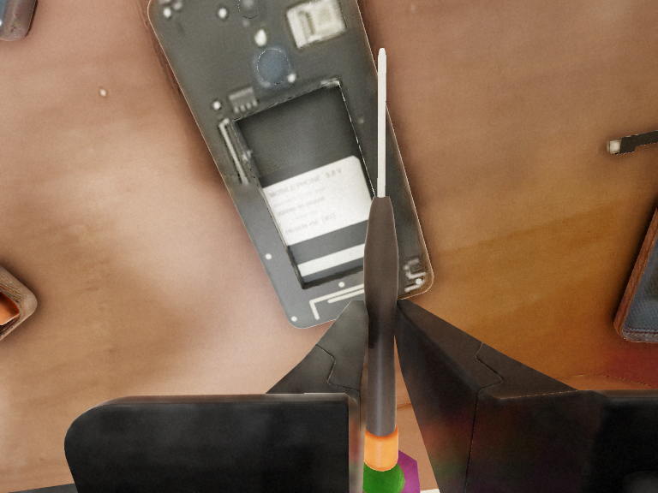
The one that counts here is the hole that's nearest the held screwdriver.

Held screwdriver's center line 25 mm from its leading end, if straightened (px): (386, 397)

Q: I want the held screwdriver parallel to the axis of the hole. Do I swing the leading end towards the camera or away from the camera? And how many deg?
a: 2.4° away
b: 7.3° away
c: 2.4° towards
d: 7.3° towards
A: b

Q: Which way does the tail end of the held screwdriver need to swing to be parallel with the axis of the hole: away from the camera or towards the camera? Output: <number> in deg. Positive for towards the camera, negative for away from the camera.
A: 7.3
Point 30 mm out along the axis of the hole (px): (387, 400)
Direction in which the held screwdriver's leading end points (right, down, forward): [0.03, 0.98, 0.20]
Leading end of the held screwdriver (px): (379, 458)
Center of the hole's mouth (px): (379, 475)
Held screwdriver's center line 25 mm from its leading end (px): (380, 389)

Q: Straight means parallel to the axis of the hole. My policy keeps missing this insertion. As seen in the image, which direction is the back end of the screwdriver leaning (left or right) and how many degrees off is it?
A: Left, 5.0 degrees

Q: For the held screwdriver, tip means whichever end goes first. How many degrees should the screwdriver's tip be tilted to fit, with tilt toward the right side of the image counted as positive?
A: -5.0°
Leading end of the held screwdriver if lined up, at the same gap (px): (380, 470)
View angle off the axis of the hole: 37.7°
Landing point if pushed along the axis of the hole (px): (379, 463)

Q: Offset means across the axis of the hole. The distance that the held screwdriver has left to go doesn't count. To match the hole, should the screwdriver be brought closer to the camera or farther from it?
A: Closer

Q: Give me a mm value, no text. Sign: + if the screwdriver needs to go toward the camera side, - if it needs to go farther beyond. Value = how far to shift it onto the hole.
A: 4
